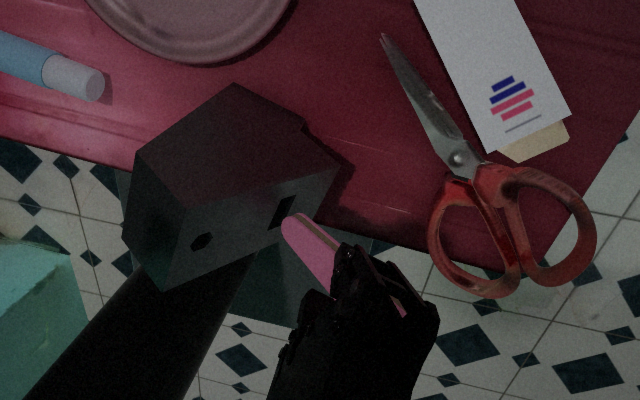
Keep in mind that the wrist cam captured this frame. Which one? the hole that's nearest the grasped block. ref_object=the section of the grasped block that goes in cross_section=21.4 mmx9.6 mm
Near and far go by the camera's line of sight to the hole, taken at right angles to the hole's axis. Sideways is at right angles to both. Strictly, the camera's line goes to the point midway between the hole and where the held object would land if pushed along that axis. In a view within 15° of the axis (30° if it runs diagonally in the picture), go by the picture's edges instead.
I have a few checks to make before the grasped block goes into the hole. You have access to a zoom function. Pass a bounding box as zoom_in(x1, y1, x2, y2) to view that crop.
zoom_in(240, 160, 350, 270)
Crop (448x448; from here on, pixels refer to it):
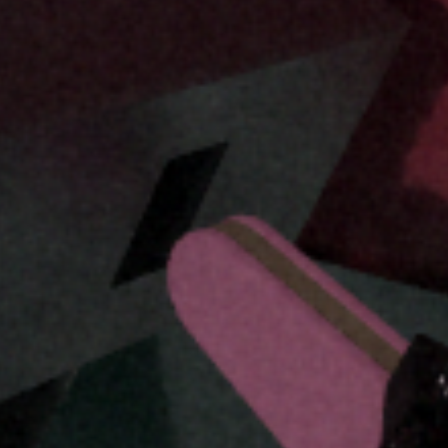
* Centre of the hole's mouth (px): [169, 215]
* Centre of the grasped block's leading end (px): [194, 242]
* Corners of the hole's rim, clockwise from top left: [168, 159], [231, 138], [171, 265], [108, 290]
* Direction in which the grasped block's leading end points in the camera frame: [-0.65, -0.62, 0.43]
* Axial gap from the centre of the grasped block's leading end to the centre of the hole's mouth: 5.9 mm
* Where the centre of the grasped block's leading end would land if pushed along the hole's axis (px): [166, 214]
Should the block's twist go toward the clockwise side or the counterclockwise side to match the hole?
clockwise
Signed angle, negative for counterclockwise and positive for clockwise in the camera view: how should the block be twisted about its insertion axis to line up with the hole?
5°
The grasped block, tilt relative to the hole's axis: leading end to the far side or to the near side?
Far side
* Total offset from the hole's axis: 1.1 mm
